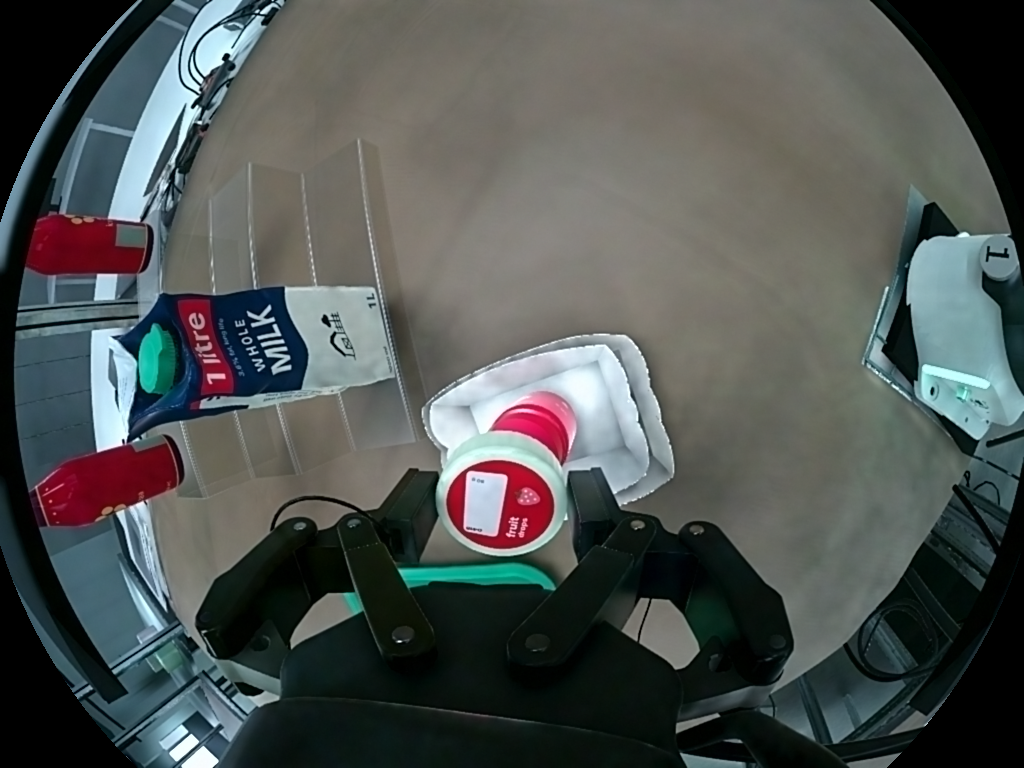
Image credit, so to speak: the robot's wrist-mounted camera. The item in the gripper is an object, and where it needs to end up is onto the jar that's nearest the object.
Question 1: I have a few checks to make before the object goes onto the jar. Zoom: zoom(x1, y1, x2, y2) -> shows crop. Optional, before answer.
zoom(400, 370, 630, 600)
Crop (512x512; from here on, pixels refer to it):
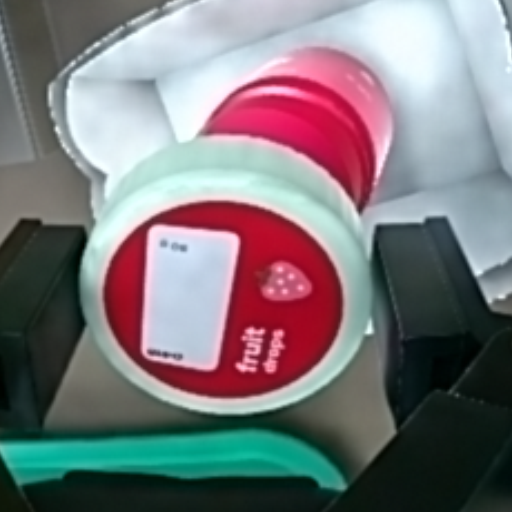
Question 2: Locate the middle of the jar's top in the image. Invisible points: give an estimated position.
[262, 196]
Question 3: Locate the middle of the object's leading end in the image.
[229, 259]
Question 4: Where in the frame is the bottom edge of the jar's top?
[262, 279]
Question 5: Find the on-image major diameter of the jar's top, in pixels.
183 px
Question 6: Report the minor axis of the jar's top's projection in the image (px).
166 px
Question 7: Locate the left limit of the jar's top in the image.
[175, 188]
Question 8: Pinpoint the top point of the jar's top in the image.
[262, 107]
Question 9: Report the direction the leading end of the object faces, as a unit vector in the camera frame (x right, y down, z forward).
[0.04, -0.25, 0.97]
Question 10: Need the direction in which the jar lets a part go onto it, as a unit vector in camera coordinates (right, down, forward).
[0.25, -0.15, 0.96]
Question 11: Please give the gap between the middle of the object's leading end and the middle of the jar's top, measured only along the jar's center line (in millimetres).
48.0 mm
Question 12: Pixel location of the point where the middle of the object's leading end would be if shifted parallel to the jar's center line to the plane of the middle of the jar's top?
[281, 184]
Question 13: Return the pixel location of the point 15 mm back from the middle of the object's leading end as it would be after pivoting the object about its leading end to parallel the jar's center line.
[207, 291]
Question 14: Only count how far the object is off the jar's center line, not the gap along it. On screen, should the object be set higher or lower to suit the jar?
lower
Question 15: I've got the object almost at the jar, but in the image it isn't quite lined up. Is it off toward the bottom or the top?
top
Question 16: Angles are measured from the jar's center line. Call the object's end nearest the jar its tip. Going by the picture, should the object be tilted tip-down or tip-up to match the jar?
tip-down
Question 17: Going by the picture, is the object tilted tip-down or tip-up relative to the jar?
tip-up
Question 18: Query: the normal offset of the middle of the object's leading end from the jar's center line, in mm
6.3 mm
